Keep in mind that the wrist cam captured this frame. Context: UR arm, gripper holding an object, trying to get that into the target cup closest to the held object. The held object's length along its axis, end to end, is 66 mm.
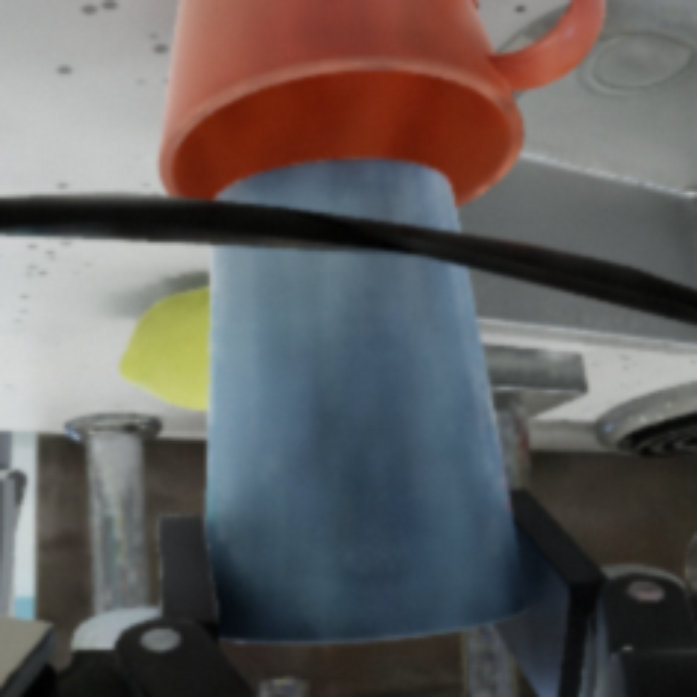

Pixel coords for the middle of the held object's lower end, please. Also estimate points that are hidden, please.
(330, 194)
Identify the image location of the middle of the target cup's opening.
(343, 164)
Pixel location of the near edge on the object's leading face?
(324, 156)
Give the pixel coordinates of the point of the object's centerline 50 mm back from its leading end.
(358, 516)
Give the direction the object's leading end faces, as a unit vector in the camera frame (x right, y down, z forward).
[-0.06, -0.99, 0.14]
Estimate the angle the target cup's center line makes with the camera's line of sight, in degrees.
63°
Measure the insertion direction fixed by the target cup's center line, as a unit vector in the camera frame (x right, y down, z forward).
[-0.05, -0.95, 0.31]
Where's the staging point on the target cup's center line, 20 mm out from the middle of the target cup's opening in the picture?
(357, 281)
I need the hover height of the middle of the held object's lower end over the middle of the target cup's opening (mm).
4.9 mm
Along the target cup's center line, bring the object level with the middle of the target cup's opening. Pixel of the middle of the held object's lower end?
(327, 166)
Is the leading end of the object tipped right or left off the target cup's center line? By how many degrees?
right, 1°
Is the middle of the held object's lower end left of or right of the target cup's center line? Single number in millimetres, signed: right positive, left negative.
-2.6
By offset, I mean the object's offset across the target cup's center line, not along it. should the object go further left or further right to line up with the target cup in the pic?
further right
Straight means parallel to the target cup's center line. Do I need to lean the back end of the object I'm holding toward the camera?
Yes.
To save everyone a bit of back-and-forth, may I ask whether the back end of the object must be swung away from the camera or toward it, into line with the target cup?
Toward
